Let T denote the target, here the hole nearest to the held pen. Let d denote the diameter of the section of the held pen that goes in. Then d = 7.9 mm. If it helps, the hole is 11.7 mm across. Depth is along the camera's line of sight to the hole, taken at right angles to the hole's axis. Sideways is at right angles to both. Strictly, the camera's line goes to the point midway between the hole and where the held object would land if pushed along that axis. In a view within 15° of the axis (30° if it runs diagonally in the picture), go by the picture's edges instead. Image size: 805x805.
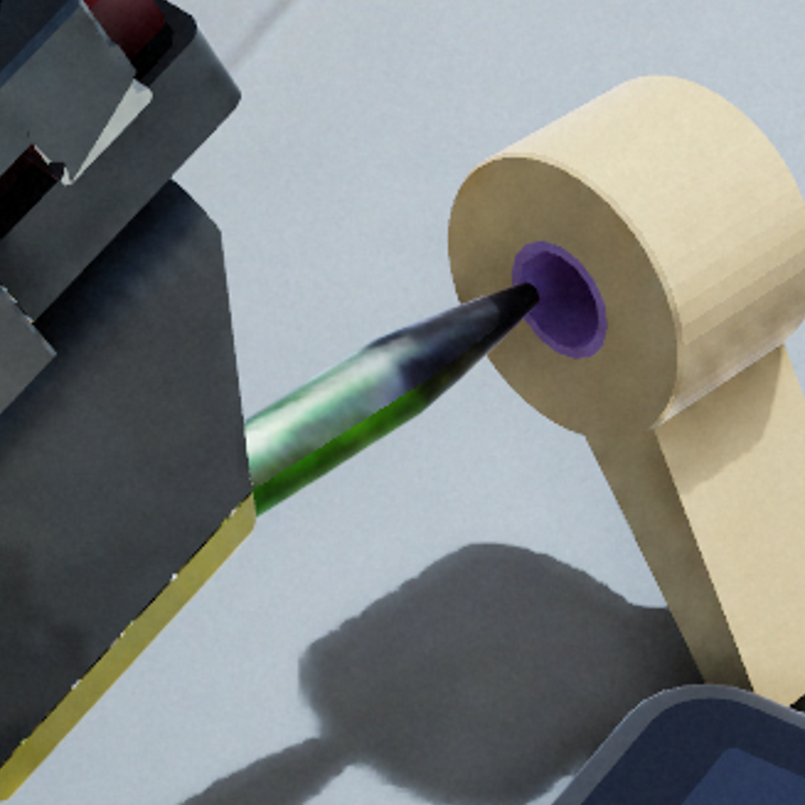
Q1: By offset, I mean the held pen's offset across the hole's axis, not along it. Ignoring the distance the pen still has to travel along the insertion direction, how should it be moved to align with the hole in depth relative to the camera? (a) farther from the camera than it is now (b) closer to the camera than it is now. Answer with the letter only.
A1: b
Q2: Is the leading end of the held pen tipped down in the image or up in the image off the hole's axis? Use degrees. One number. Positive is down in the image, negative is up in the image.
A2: -1
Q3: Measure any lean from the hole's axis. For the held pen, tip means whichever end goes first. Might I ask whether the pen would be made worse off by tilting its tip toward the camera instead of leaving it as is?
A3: Yes
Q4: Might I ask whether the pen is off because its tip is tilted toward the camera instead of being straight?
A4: Yes
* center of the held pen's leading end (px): (537, 289)
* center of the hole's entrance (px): (558, 300)
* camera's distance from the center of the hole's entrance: 32.5 cm
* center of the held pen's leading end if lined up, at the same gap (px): (555, 302)
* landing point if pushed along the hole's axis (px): (540, 287)
